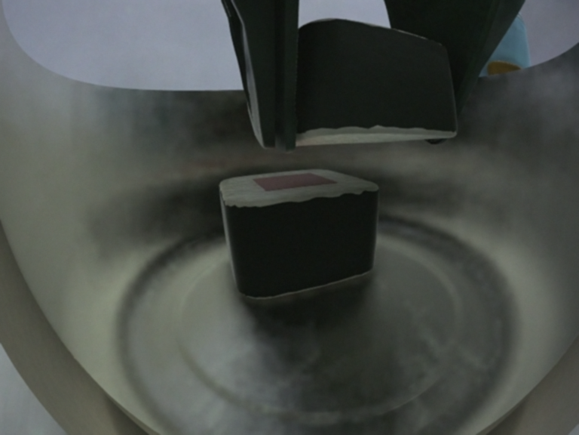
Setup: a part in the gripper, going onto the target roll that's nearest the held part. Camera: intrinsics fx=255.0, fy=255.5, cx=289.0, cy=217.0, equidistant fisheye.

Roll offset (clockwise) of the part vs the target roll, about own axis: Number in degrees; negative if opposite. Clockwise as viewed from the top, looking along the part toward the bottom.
4

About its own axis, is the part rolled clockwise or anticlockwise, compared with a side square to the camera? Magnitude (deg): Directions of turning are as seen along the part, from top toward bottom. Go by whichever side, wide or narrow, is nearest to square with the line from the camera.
anticlockwise, 30°

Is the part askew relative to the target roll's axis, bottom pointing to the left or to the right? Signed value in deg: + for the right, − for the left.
3

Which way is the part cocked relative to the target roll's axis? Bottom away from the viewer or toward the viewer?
toward

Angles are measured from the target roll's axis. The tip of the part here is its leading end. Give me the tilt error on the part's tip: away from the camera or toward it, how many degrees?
Toward the camera, 5°

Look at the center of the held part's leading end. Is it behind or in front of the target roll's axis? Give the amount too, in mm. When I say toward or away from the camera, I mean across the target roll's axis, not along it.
in front, 6 mm

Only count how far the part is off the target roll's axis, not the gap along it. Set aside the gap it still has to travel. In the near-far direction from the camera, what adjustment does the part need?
Move it farther from the camera.
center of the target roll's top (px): [290, 180]
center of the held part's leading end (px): [361, 139]
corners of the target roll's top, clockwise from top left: [216, 178], [323, 167], [392, 186], [224, 207]
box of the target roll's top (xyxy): [216, 167, 392, 207]
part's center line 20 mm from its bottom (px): [354, 69]
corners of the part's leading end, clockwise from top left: [272, 148], [316, 134], [471, 137], [381, 142]
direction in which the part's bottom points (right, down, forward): [0.09, 0.97, 0.23]
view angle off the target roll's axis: 80°
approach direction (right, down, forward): [0.05, 0.95, 0.31]
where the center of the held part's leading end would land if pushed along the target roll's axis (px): [362, 182]
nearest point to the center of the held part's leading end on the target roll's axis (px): [288, 141]
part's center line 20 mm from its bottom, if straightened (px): [358, 67]
